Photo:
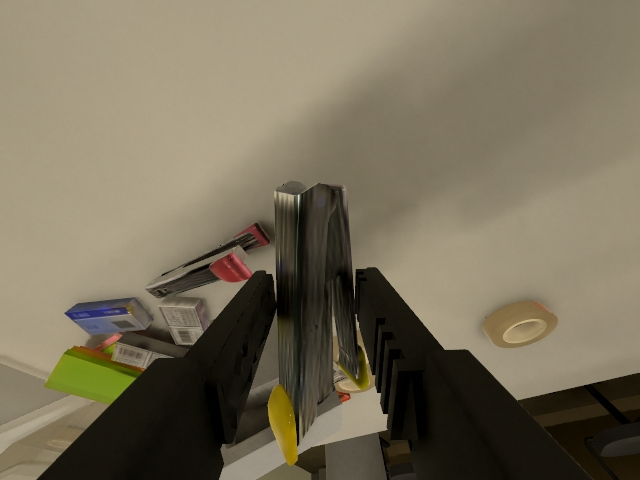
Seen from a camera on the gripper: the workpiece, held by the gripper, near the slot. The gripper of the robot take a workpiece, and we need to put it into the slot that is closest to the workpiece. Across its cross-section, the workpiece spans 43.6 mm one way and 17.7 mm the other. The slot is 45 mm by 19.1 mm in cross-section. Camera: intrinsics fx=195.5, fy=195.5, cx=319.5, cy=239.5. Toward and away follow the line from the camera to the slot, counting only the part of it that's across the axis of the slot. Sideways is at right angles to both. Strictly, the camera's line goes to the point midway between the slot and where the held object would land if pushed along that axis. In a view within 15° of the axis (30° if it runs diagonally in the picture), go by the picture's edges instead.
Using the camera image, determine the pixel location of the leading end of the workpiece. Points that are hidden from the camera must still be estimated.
(322, 401)
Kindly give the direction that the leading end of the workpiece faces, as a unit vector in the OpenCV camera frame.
[0.04, 0.93, 0.37]
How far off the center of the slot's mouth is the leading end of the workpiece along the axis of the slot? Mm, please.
16 mm
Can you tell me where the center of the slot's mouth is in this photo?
(272, 401)
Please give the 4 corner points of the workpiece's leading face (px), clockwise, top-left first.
(267, 420), (345, 358), (371, 386), (288, 470)
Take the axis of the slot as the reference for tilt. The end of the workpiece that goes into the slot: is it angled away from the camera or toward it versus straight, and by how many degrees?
Toward the camera, 8.0°
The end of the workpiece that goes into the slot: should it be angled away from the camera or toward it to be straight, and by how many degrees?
Away from the camera, 8.0°
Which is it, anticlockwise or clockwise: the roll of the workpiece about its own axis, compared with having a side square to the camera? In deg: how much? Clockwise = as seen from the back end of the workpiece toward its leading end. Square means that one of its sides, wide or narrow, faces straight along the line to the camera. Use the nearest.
34.6° anticlockwise
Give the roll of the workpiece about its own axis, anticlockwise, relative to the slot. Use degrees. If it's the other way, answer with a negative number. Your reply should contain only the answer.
15.1
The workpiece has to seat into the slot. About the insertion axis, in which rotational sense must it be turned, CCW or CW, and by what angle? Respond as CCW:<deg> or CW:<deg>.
CW:15.1
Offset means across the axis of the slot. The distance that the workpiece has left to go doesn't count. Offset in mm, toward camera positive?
15 mm
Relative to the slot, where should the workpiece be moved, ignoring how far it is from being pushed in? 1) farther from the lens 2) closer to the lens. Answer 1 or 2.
1
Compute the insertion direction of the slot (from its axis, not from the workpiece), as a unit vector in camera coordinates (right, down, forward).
[0.04, 0.86, 0.51]
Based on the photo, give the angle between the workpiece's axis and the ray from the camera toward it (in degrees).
28.6
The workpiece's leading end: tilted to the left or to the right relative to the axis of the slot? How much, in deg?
3.1° left
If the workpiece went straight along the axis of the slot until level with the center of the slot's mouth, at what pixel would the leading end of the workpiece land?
(323, 416)
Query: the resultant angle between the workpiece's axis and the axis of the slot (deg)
8.6
